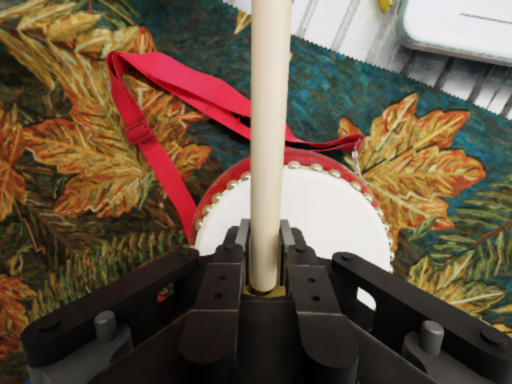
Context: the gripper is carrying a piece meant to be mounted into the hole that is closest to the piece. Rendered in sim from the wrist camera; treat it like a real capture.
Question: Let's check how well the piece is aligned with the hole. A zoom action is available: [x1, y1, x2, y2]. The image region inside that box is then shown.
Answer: [200, 190, 330, 320]
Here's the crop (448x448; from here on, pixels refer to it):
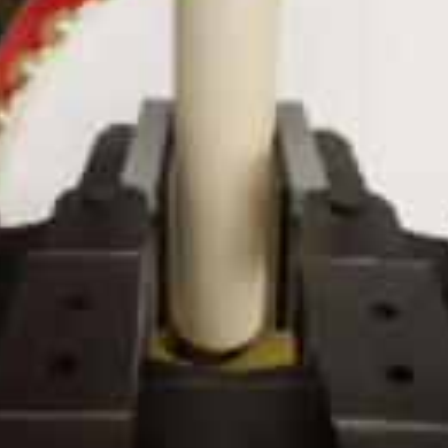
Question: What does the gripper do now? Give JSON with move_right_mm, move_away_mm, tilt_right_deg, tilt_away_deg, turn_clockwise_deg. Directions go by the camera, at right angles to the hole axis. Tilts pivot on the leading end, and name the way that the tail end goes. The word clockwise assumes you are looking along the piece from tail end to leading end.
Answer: {"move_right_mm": -1.9, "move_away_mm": 3.6, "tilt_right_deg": -1, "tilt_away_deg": -13, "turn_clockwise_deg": 0}
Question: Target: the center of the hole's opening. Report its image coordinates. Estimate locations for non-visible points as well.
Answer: [206, 318]
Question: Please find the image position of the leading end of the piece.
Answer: [217, 323]
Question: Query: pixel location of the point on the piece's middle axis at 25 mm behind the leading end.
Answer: [221, 196]
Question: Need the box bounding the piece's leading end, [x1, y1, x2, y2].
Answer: [173, 294, 261, 354]
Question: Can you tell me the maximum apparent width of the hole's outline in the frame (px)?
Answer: 108
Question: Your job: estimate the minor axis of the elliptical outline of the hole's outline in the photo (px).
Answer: 91
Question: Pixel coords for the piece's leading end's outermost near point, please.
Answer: [217, 354]
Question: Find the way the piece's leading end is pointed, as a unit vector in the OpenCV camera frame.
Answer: [-0.02, 0.94, 0.35]
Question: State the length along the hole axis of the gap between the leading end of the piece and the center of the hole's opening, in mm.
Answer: 3
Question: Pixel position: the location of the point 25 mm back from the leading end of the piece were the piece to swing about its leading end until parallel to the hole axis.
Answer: [218, 220]
